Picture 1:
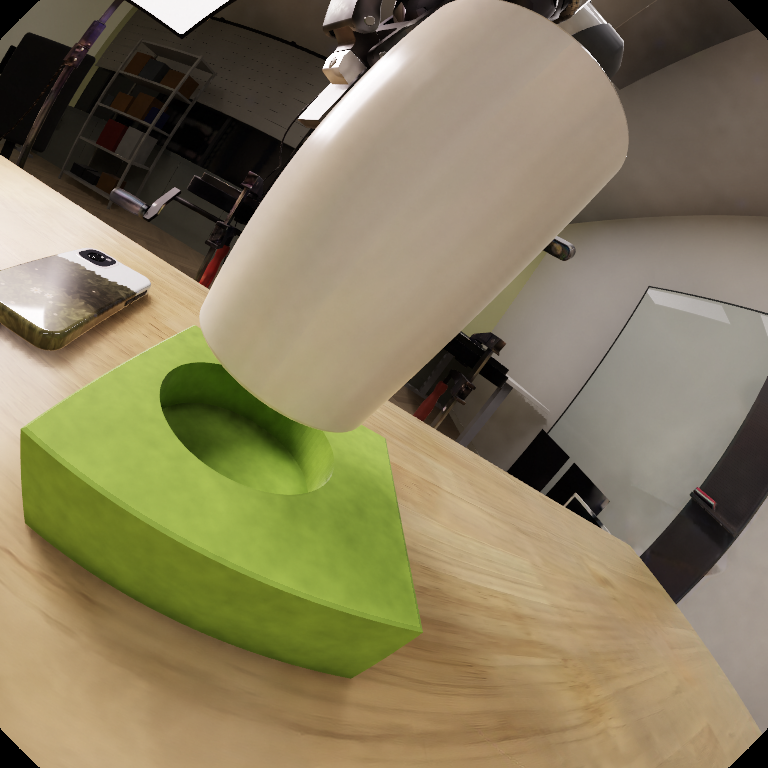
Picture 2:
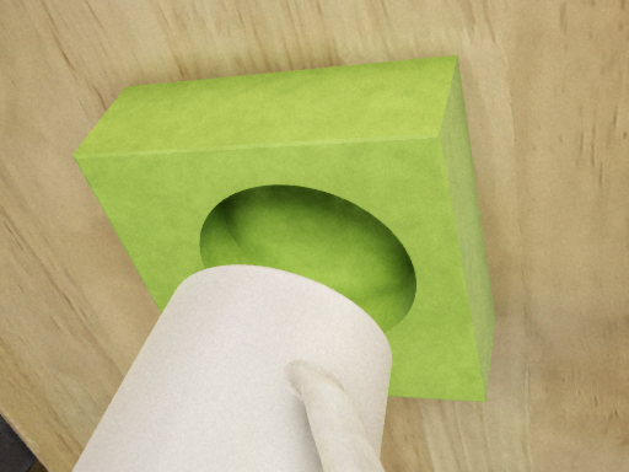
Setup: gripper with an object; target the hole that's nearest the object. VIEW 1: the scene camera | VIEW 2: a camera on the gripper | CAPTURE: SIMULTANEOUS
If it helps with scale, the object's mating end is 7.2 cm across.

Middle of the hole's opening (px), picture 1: [251, 419]
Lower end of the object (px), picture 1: [284, 361]
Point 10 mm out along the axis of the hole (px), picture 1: [263, 398]
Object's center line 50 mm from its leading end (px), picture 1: [377, 245]
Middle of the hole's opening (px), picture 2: [305, 271]
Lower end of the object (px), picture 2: [281, 333]
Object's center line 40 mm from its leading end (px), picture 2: [239, 456]
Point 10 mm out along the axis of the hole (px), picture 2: [296, 293]
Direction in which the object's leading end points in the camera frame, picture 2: [0.26, -0.75, 0.61]
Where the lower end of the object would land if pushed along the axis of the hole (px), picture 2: [304, 270]
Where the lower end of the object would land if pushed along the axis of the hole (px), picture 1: [251, 419]
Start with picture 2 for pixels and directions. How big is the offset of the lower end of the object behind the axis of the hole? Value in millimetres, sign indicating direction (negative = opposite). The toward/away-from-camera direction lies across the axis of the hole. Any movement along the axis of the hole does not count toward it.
0.0
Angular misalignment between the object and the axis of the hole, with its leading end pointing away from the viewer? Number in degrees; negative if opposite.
-6
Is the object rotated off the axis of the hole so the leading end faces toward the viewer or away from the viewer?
Toward
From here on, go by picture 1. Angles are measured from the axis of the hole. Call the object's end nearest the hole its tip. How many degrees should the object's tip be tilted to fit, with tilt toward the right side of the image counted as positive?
6°
